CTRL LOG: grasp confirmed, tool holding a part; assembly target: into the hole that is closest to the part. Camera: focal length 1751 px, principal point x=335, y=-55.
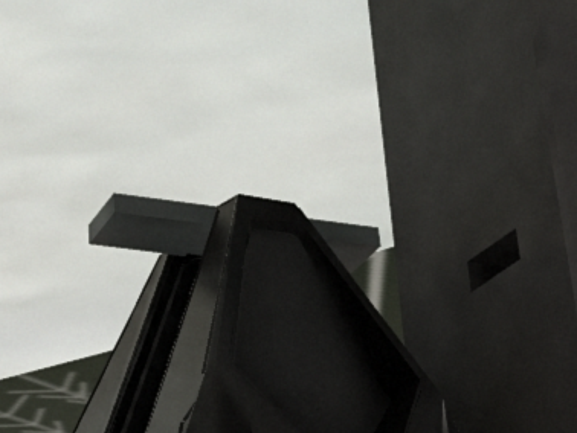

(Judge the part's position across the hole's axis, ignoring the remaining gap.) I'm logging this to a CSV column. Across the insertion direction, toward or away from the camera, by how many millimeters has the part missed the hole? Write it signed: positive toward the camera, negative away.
-10.5
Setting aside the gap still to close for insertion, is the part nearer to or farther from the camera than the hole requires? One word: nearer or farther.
farther
